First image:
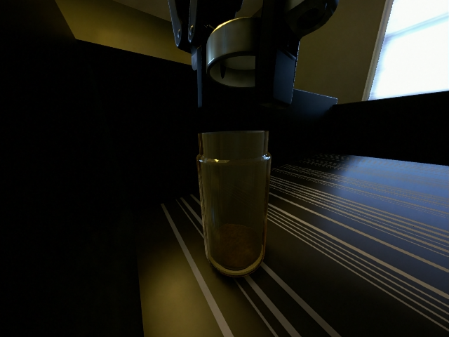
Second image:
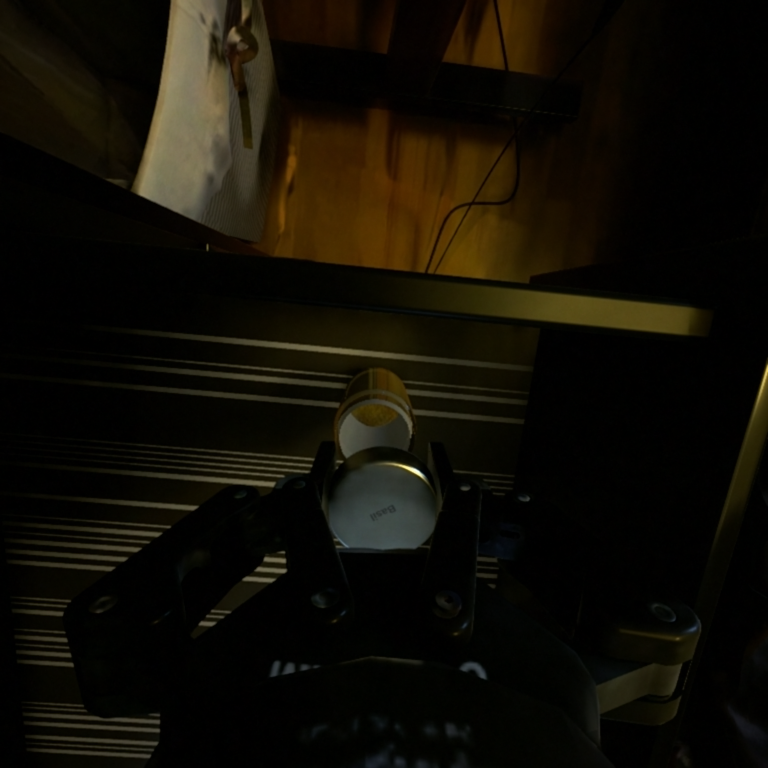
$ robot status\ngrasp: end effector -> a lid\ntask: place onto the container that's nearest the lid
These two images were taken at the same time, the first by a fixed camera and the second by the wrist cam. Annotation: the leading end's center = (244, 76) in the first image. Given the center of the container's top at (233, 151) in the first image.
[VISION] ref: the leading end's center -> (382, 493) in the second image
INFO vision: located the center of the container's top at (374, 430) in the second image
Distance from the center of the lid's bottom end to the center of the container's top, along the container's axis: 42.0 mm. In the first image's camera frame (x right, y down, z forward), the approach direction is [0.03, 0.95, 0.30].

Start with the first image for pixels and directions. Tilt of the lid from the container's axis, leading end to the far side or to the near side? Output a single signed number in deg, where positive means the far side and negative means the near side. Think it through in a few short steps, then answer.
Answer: If it were straight, the lid would be seen about 107° from end-on
It's seen about 111° from end-on
Its tail end leans 111 - 107 = 4° to the far side, so its leading end points to the near side
Final answer: -4
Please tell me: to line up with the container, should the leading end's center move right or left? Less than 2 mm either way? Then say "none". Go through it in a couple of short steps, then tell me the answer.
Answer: Leading end at (244, 76), container at (233, 151)
Gap along the axis ≈ 42.0 mm
Pushed straight on, it lands at (244, 148)
Its miss has a component of 11.0 px right
Scale that way ≈ 1.59 px/mm
Offset = 11.0 / 1.59 = 6.9 mm
Final answer: Left
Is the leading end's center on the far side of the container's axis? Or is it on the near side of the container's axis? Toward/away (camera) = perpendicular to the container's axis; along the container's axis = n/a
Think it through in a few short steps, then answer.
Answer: The first image: leading end at (244, 76), container at (233, 151)
The second image: leading end at (382, 493), container at (374, 430)
Let g be the gap along the axis, d the offset away from the first image's camera, and s the offset to the right in the first image
s ≈ 6.9 mm
In the first image it looks 43.4 mm out along the axis: 0.98 g + 0.18 d - 0.01 s = 43.4
In the second image it looks 3.5 mm across the axis (right is positive): 0.7 d - 0.72 s = 3.5
Solving: g = 42.1 mm, d = 12.1 mm
Final answer: Far side
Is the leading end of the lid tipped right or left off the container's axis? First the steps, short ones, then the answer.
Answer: Leading end at (244, 76)
10 mm back along its center line: (246, 55)
If it were straight, that would be at (244, 55)
The difference has a component of 1.2 px right
At about 1.82 px/mm, that's 1.2 / 1.82 = 0.7 mm
Its tail end leans asin(0.7 / 10) = 4° that way, so its leading end points left
Final answer: Left
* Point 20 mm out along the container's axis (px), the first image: (232, 115)
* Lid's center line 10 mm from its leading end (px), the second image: (382, 507)
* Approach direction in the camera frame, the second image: [-0.02, -0.20, 0.98]
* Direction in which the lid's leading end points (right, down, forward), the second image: [-0.02, -0.30, 0.95]
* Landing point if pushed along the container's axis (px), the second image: (381, 455)
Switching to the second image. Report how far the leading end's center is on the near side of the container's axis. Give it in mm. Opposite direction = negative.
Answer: -13.5
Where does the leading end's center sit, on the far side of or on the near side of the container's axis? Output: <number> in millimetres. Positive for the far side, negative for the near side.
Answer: +13.5
